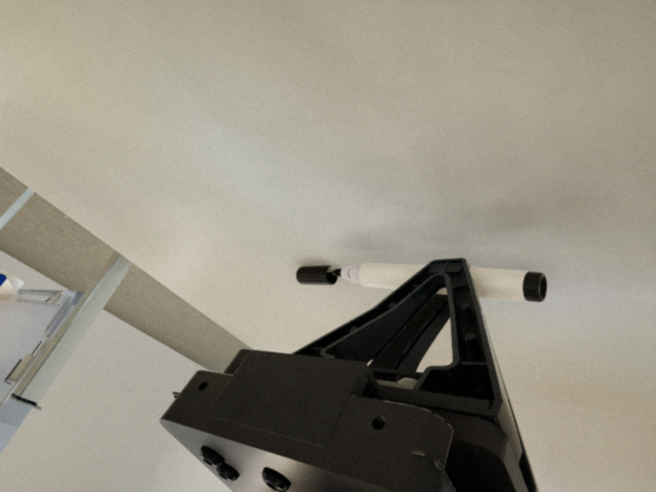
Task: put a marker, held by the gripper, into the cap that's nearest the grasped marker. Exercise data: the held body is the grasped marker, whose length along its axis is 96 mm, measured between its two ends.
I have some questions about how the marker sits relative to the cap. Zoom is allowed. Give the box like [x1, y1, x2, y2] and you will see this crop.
[280, 180, 420, 320]
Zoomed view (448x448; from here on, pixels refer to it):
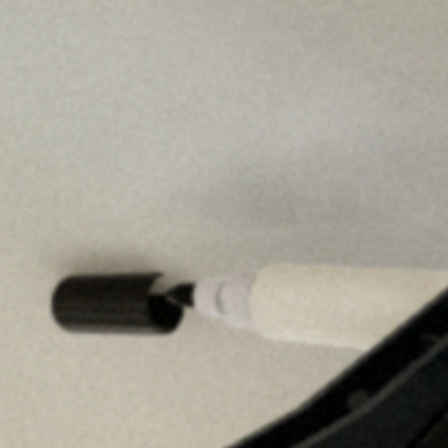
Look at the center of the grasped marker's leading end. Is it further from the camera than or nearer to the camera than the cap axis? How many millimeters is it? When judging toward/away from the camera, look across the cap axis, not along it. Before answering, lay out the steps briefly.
Leading end at (168, 293), cap at (166, 303)
Gap along the axis ≈ 10.2 mm
Pushed straight in, it lands at (119, 294)
Its miss has a component of 47.1 px nearer to the camera
Scale that way ≈ 3.92 px/mm
Offset = 47.1 / 3.92 = 12.0 mm
Final answer: nearer, 12.0 mm
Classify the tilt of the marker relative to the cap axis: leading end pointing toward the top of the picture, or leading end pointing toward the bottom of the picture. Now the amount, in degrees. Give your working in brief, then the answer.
Leading end at (168, 293)
30 mm back along its center line: (327, 305)
If it were straight, that would be at (334, 290)
The difference has a component of 14.3 px toward the bottom of the picture
At about 7.15 px/mm, that's 14.3 / 7.15 = 2.0 mm
Its back end leans asin(2.0 / 30) = 4° that way, so its leading end points toward the top of the picture
Final answer: up, 4°
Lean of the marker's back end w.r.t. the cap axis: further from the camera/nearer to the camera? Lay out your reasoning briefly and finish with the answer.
If it were straight, the marker would be seen about 51° from end-on
It's seen about 48° from end-on
Its back end leans 51 - 48 = 3° nearer to the camera, so its leading end points further from the camera
Final answer: nearer
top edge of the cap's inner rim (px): (166, 276)
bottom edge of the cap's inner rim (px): (166, 330)
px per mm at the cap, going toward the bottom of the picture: 6.0
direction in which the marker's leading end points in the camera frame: [-0.73, -0.01, 0.68]
